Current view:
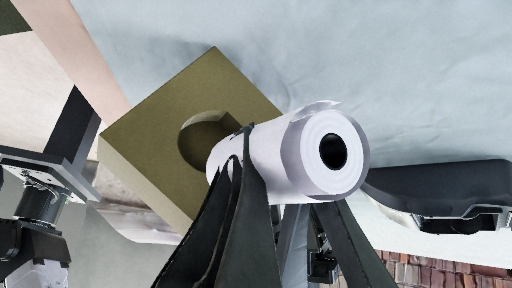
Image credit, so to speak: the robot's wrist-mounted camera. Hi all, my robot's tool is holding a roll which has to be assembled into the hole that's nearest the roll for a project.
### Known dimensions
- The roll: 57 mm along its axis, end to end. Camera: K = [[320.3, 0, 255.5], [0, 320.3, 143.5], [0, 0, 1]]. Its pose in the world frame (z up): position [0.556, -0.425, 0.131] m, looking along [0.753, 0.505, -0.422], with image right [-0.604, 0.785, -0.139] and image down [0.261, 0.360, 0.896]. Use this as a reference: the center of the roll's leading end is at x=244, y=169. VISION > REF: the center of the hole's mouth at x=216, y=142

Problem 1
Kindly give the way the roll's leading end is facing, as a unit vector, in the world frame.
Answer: [0.99, 0.09, -0.14]

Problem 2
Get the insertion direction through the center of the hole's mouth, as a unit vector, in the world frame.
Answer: [0.98, 0.19, 0.00]

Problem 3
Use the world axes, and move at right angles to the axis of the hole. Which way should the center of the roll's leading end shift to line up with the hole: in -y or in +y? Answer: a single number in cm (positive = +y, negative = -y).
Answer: -1.04

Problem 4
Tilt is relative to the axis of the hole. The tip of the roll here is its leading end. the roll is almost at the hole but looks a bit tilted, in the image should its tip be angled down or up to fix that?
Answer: its tip should be angled down.

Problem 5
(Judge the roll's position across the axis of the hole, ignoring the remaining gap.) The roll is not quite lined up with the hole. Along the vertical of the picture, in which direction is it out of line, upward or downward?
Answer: Downward

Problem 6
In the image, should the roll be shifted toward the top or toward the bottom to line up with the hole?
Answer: Toward the top

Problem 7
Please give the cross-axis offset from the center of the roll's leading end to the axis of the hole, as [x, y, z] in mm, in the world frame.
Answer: [2.1, -10.4, -17.3]

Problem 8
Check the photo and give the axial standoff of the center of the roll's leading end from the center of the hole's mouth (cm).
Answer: 1.97 cm

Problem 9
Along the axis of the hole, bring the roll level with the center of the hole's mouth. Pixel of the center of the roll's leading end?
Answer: x=228, y=178

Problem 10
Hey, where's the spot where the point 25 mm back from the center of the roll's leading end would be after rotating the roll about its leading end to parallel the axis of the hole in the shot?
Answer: x=270, y=152
